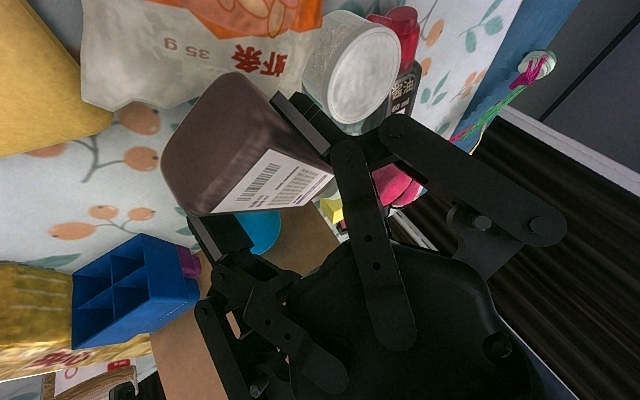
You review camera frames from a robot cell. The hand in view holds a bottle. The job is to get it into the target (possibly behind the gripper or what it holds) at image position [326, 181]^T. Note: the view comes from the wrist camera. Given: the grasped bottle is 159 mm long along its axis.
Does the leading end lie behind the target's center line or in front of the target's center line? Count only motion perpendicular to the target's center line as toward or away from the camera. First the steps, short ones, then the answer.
Leading end at (320, 178), target at (326, 181)
Gap along the axis ≈ 8.7 mm
Pushed straight in, it lands at (324, 180)
Its miss has a component of 2.2 px away from the viewer
Scale that way ≈ 0.69 px/mm
Offset = 2.2 / 0.69 = 3.2 mm
Answer: behind
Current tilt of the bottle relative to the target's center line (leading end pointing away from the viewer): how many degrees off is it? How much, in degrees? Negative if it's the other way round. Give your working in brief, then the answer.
If it were straight, the bottle would be seen about 38° from end-on
It's seen about 19° from end-on
Its rear end leans 38 - 19 = 19° toward the viewer, so its leading end points away from the viewer
Answer: 19
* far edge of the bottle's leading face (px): (307, 174)
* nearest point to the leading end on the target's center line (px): (322, 180)
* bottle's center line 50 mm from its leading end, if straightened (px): (289, 169)
